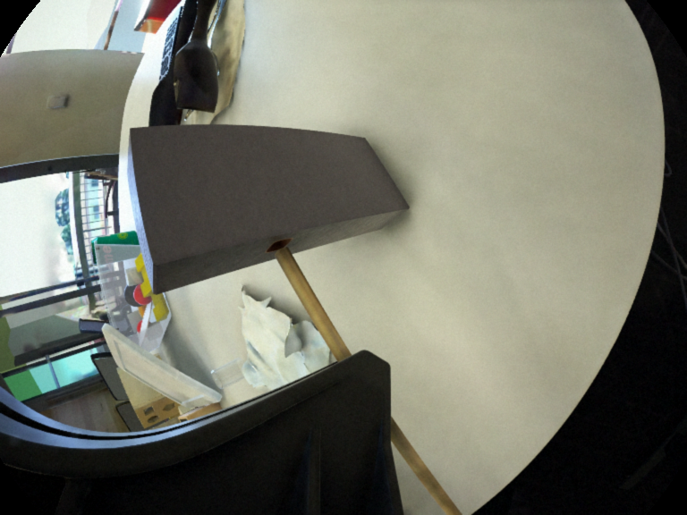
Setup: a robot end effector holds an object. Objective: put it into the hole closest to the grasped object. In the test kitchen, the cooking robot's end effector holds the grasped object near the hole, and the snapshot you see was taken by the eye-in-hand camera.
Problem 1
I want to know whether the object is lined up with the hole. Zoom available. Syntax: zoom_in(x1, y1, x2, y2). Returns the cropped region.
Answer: zoom_in(250, 200, 350, 300)
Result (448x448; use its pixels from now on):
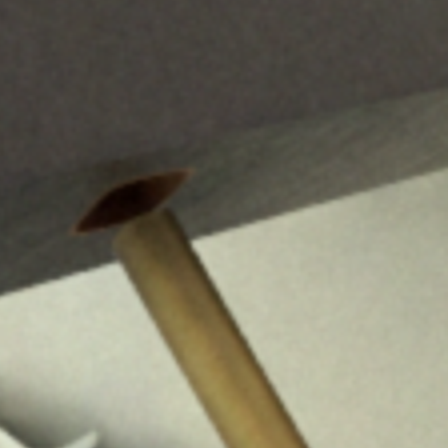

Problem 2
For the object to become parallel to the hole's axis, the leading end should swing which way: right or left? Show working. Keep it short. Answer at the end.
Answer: Leading end at (140, 225)
10 mm back along its center line: (207, 345)
If it were straight, that would be at (200, 350)
The difference has a component of 8.9 px right
At about 14.25 px/mm, that's 8.9 / 14.25 = 0.6 mm
Its back end leans asin(0.6 / 10) = 3° that way, so its leading end points left
Answer: Right

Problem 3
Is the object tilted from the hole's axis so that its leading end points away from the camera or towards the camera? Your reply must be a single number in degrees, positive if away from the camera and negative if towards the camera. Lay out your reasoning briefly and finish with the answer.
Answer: If it were straight, the object would be seen about 74° from end-on
It's seen about 74° from end-on
Its back end leans 74 - 74 = 0°
Answer: 0

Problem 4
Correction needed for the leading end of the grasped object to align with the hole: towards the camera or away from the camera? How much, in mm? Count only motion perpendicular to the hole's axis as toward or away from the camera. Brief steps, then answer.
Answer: Leading end at (140, 225), hole at (131, 201)
Gap along the axis ≈ 0.7 mm
Pushed straight in, it lands at (135, 216)
Its miss has a component of 15.4 px away from the camera
Scale that way ≈ 4.03 px/mm
Offset = 15.4 / 4.03 = 3.8 mm
Answer: Towards, 3.8 mm

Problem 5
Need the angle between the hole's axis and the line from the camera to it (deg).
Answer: 73°

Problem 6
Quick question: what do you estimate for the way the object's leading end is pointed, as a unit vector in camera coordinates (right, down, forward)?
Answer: [-0.52, -0.84, 0.15]
